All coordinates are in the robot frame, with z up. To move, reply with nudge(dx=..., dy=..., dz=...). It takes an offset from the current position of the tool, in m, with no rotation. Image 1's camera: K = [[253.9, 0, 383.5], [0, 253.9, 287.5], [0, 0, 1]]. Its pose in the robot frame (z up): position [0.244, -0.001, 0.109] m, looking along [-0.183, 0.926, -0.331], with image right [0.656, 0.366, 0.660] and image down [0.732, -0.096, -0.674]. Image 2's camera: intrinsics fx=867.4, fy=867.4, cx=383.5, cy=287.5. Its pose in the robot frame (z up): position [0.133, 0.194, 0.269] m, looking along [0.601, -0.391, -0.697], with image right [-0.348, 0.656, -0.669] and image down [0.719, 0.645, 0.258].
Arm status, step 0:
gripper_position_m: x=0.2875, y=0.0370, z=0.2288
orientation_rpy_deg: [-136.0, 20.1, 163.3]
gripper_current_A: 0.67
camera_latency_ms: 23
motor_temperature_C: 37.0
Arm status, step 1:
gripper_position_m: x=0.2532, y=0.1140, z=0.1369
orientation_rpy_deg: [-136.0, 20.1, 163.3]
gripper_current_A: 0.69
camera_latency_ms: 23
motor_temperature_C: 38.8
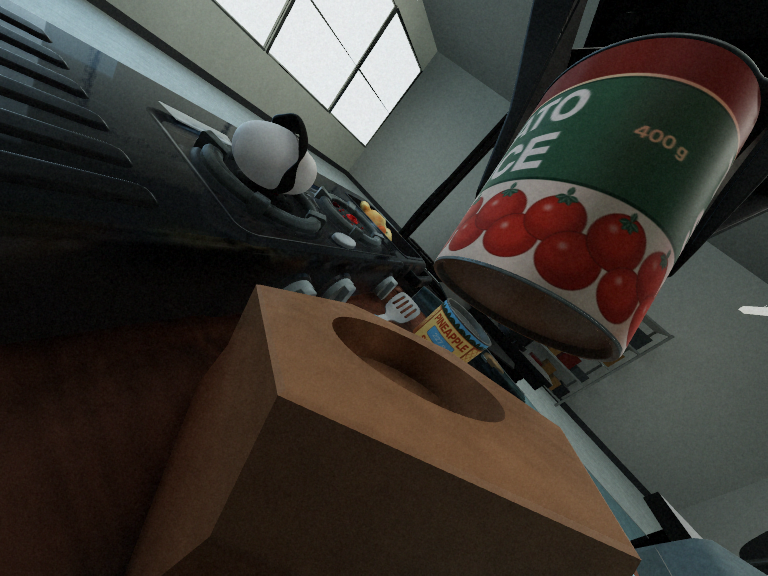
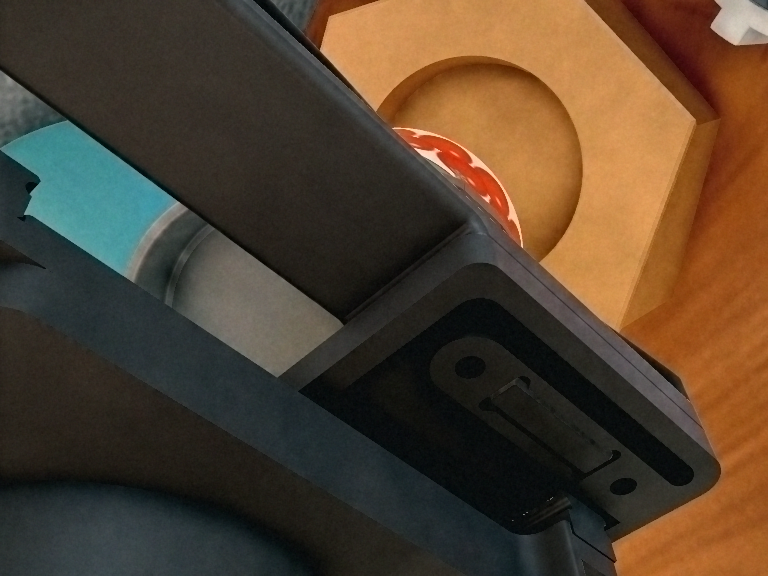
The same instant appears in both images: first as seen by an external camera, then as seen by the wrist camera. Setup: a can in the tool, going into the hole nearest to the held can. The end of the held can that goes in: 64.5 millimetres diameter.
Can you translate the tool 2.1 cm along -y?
nudge(dx=0.0000, dy=-0.0210, dz=0.0000)
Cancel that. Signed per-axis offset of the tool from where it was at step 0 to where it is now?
x=-0.0343, y=0.0770, z=-0.0919
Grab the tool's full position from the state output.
x=0.2532, y=0.1140, z=0.1369
